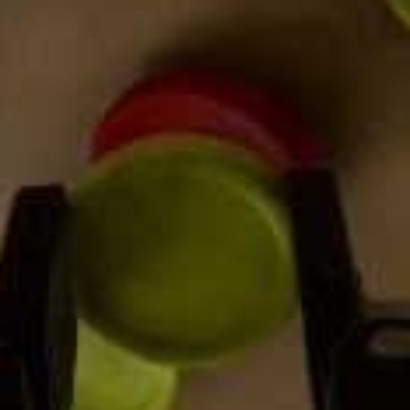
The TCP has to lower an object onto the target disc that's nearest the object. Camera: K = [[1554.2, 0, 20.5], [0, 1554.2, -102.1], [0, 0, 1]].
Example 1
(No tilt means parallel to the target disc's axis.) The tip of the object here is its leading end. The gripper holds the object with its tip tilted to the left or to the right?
The tip is tilted to the left.
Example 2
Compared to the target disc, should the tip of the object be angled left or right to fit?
Right.
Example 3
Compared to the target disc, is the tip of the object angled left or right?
Left.
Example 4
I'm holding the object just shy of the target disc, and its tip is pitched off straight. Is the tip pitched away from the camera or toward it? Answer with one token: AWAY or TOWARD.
AWAY
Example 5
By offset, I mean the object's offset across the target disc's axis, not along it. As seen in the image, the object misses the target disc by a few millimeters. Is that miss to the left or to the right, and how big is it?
To the right, 1 mm
